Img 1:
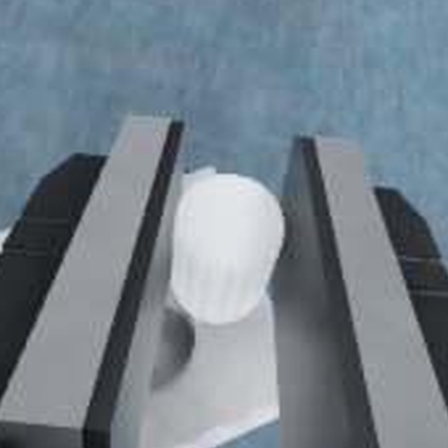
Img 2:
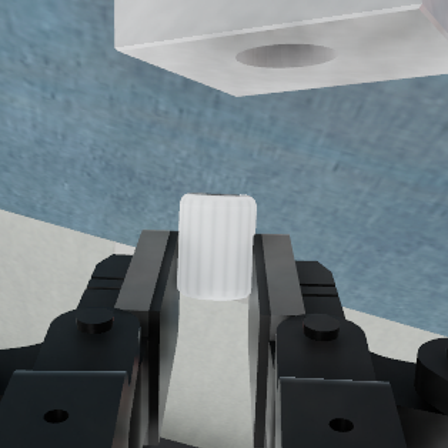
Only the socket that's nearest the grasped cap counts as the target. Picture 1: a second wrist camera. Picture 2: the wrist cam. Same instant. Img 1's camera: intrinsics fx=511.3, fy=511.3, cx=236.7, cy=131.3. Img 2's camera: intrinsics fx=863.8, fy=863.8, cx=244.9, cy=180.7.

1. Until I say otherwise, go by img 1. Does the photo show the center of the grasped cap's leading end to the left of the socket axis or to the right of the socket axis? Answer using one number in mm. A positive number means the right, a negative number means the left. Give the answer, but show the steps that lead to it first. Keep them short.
Leading end at (217, 280), socket at (144, 336)
Gap along the axis ≈ 24.3 mm
Pushed straight in, it lands at (215, 324)
Its miss has a component of 70.3 px to the right
Scale that way ≈ 5.45 px/mm
Offset = 70.3 / 5.45 = 12.9 mm
So: 12.9

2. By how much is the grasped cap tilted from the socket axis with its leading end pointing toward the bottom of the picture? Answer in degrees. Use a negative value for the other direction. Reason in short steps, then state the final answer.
Leading end at (217, 280)
10 mm back along its center line: (224, 247)
If it were straight, that would be at (218, 254)
The difference has a component of 7.1 px toward the top of the picture
At about 7.23 px/mm, that's 7.1 / 7.23 = 1.0 mm
Its tail end leans asin(1.0 / 10) = 6° that way, so its leading end points toward the bottom of the picture
So: 6

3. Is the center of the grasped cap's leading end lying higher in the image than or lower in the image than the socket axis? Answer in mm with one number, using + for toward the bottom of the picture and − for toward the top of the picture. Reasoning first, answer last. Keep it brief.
Leading end at (217, 280), socket at (144, 336)
Gap along the axis ≈ 24.3 mm
Pushed straight in, it lands at (215, 324)
Its miss has a component of 12.8 px toward the top of the picture
Scale that way ≈ 5.67 px/mm
Offset = 12.8 / 5.67 = 2.3 mm
So: -2.3
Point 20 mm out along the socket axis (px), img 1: (131, 303)
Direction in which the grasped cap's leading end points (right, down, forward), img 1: [-0.11, 0.65, 0.75]
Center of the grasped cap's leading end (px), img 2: (218, 194)
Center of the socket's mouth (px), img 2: (286, 56)
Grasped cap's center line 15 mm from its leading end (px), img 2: (215, 277)
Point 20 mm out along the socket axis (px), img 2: (289, 167)
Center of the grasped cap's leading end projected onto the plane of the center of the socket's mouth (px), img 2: (216, 61)

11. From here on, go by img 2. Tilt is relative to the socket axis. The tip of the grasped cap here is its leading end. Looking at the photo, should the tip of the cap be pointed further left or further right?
It should be pointed further left.
